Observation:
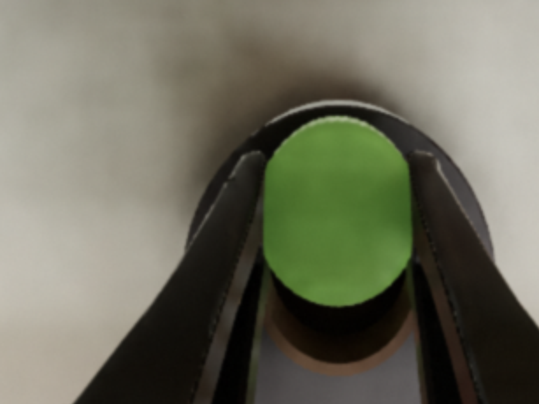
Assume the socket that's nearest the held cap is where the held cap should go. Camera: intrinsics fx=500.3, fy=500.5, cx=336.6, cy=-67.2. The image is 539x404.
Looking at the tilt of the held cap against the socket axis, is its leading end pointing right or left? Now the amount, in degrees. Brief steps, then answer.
Leading end at [337, 191]
10 mm back along its center line: [337, 200]
If it were straight, that would be at [337, 203]
The difference has a component of 0.3 px left
At about 5.28 px/mm, that's 0.3 / 5.28 = 0.1 mm
Its tail end leans asin(0.1 / 10) = 1° that way, so its leading end points right
Answer: right, 1°
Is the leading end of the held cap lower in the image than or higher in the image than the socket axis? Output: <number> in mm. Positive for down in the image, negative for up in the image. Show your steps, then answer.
Leading end at [337, 191], socket at [339, 271]
Gap along the axis ≈ 4.7 mm
Pushed straight in, it lands at [337, 186]
Its miss has a component of 85.0 px up in the image
Scale that way ≈ 5.27 px/mm
Offset = 85.0 / 5.27 = 16.1 mm
Answer: -16.1
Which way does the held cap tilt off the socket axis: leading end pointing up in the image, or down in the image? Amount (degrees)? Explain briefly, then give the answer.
Leading end at [337, 191]
10 mm back along its center line: [337, 200]
If it were straight, that would be at [337, 203]
The difference has a component of 2.7 px up in the image
At about 5.86 px/mm, that's 2.7 / 5.86 = 0.5 mm
Its tail end leans asin(0.5 / 10) = 3° that way, so its leading end points down in the image
Answer: down, 3°
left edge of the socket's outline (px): [262, 271]
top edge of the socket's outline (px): [339, 187]
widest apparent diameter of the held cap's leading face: 158 px
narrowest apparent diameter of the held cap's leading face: 142 px
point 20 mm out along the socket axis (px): [340, 316]
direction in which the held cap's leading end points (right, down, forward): [0.00, 0.32, 0.95]
